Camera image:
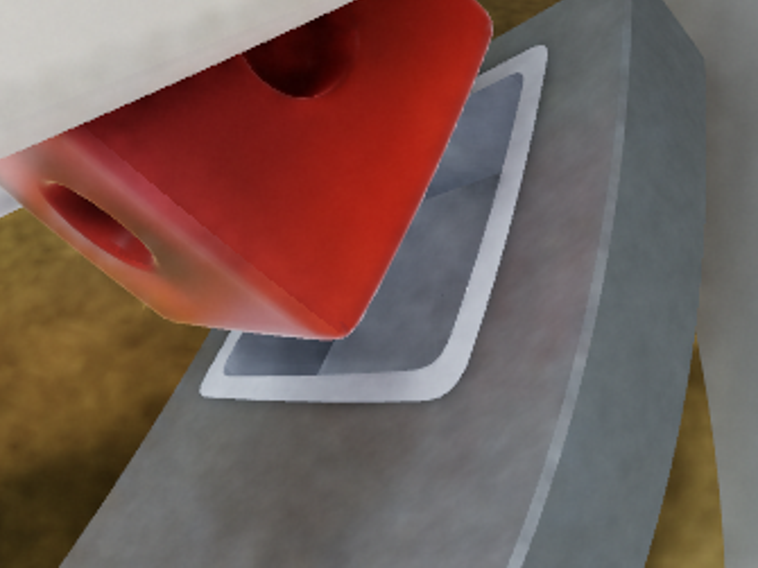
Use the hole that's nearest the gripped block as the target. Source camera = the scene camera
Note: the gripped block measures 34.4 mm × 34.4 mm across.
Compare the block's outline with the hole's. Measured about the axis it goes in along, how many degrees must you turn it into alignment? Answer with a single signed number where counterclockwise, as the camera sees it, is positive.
+8 degrees

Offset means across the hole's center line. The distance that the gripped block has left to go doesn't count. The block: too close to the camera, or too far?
Too close

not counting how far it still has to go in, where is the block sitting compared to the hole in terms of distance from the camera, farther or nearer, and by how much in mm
nearer, 11.2 mm
